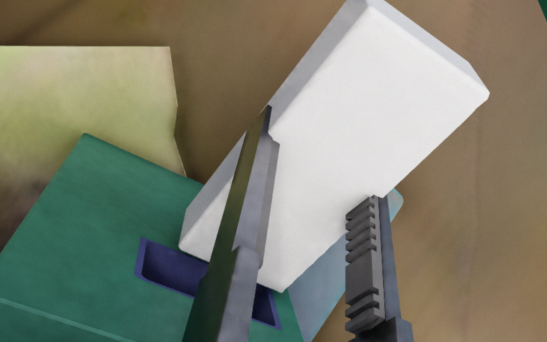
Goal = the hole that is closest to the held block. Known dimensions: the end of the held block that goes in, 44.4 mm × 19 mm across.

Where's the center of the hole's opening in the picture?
(210, 282)
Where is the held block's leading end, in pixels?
(232, 253)
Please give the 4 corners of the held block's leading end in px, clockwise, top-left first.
(184, 212), (280, 256), (281, 294), (175, 251)
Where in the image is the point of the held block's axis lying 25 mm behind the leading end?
(269, 212)
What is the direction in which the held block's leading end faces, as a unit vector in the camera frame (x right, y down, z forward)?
[-0.58, 0.68, 0.44]
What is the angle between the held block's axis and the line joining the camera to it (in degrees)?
49°
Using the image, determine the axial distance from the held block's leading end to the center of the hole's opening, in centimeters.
0.57 cm
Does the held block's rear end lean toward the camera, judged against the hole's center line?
Yes
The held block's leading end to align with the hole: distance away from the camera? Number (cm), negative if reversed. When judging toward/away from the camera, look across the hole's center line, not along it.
-1.69
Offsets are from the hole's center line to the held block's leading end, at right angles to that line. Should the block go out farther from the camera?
No
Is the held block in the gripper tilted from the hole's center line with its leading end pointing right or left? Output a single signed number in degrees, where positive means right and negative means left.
-9
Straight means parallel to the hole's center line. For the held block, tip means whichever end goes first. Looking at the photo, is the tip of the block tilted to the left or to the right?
To the left.
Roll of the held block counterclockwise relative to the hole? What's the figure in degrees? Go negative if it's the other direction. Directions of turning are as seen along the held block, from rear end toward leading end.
1
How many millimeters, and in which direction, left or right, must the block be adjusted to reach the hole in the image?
1.6 mm, left
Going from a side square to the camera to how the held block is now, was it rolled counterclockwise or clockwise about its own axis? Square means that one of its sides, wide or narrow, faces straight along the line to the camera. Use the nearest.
Counterclockwise
